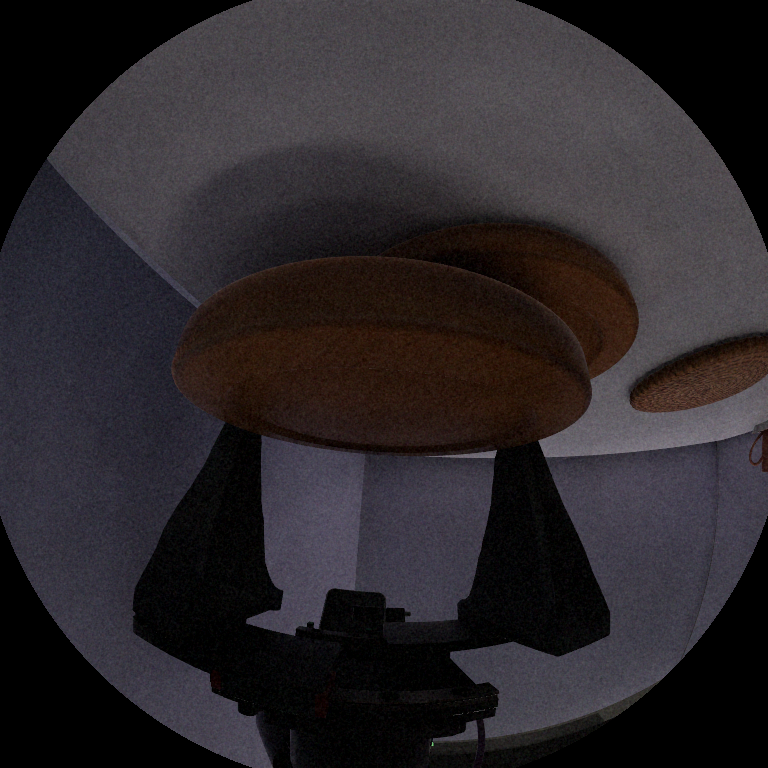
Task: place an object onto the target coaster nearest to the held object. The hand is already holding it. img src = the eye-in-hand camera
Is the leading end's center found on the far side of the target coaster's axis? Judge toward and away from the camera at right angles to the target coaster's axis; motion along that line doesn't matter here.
No
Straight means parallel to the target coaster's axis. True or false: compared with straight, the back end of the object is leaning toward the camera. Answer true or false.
true
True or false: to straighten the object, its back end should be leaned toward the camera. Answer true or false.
false
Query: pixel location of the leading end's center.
[381, 400]
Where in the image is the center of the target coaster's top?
[485, 362]
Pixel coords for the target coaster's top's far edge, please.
[469, 402]
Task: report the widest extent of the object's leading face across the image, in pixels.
401 px
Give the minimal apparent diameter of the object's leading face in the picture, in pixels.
182 px
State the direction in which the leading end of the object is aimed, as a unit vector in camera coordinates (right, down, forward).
[0.06, -0.93, 0.37]
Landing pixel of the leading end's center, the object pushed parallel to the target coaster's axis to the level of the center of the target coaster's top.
[386, 341]
